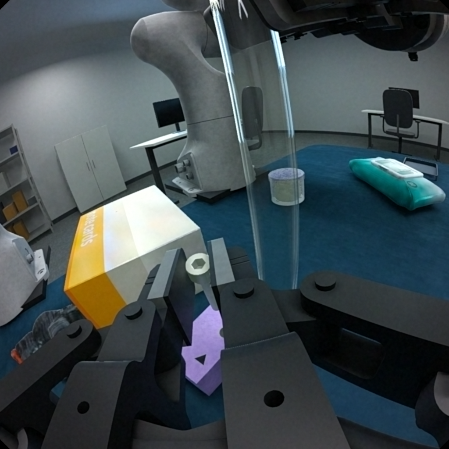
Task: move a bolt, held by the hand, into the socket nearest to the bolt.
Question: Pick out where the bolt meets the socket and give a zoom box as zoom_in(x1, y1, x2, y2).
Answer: zoom_in(160, 250, 280, 370)
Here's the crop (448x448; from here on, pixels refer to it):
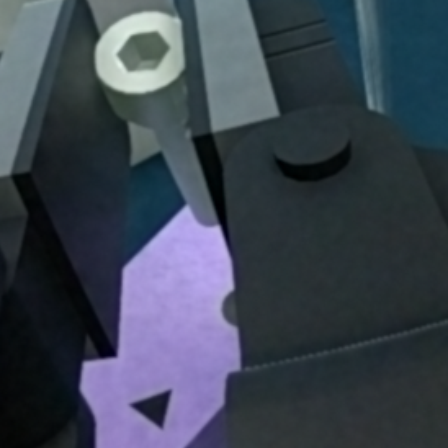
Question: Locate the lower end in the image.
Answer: (211, 212)
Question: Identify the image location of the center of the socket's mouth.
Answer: (247, 306)
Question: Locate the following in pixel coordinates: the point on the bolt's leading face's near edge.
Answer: (217, 227)
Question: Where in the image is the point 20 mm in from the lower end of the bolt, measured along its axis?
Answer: (183, 148)
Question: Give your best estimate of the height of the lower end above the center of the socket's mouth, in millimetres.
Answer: 32.3
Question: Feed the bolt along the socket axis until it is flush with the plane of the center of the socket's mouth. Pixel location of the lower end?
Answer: (249, 315)
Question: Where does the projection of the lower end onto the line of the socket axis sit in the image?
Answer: (209, 202)
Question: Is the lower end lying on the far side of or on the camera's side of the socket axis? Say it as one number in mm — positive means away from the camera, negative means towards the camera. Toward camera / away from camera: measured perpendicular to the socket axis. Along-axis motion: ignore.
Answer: -2.1
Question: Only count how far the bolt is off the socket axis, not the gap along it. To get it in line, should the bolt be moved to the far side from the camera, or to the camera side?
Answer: To the far side from the camera, 2.1 mm.
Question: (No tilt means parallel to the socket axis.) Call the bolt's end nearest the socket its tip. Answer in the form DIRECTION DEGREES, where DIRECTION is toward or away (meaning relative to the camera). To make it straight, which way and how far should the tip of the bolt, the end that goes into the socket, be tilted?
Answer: toward 12
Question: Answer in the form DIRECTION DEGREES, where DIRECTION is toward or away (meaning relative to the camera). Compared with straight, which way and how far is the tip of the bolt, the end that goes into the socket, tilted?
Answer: away 12
